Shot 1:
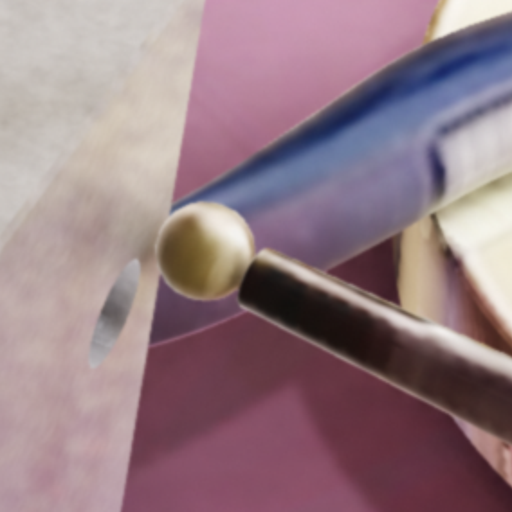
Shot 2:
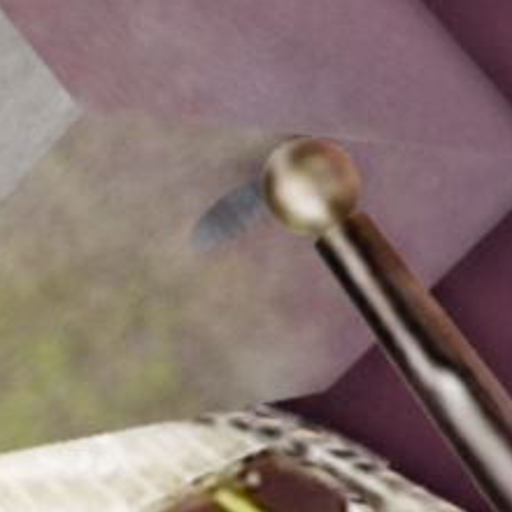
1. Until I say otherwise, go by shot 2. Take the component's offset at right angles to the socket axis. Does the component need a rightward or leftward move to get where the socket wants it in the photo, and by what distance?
Leftward, 8 mm
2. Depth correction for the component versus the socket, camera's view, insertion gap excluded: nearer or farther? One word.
farther
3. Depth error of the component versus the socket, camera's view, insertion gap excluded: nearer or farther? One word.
nearer
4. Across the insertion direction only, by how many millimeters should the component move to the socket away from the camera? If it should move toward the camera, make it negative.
+7 mm
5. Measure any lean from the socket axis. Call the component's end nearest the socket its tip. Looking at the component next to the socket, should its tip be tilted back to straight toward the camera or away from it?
Its tip should be tilted back away from the camera.
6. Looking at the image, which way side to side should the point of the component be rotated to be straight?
Left
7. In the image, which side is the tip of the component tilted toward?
Right
